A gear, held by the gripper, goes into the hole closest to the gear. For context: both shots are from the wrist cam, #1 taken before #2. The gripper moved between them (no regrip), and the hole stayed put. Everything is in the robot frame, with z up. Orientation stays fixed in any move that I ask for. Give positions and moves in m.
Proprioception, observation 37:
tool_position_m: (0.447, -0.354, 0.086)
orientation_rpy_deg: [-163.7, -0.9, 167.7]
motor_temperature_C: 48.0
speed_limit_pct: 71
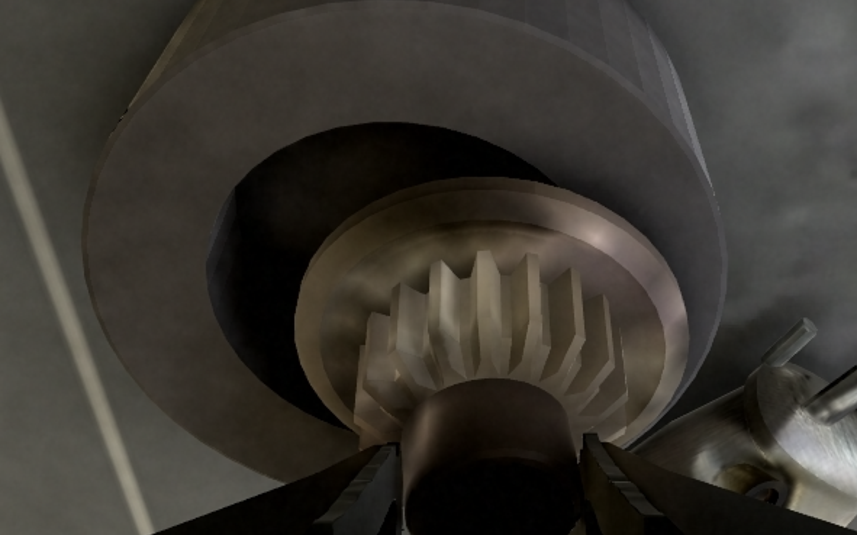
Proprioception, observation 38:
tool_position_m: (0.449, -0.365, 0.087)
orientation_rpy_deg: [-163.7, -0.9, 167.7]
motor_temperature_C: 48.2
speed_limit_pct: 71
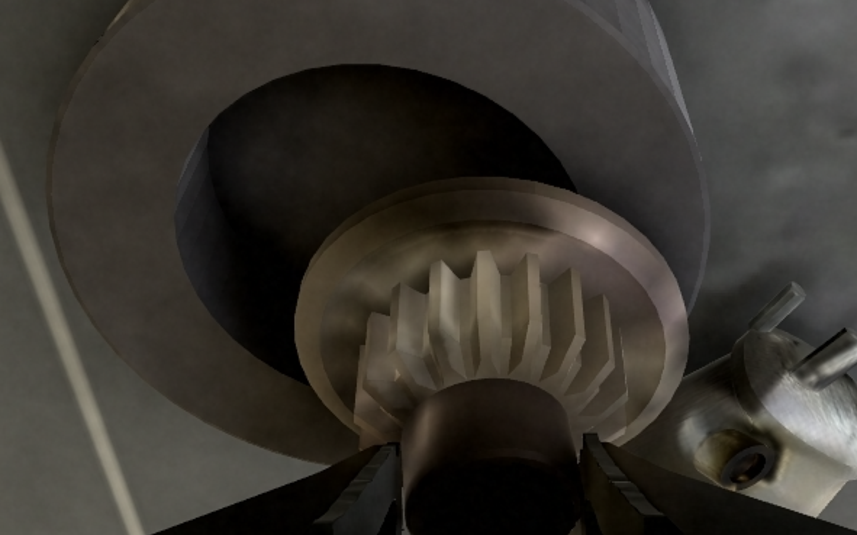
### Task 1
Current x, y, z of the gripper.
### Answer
(0.449, -0.365, 0.087)
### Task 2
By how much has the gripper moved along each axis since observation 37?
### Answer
(0.002, -0.011, 0.001)
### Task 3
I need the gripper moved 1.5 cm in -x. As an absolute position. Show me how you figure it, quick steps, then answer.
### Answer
Now at (0.449, -0.365, 0.087)
Move by (-0.015, 0.000, 0.000)
x: 0.449 - 0.015 = 0.434
y: -0.365 + 0.000 = -0.365
z: 0.087 + 0.000 = 0.087
Answer: (0.434, -0.365, 0.087)
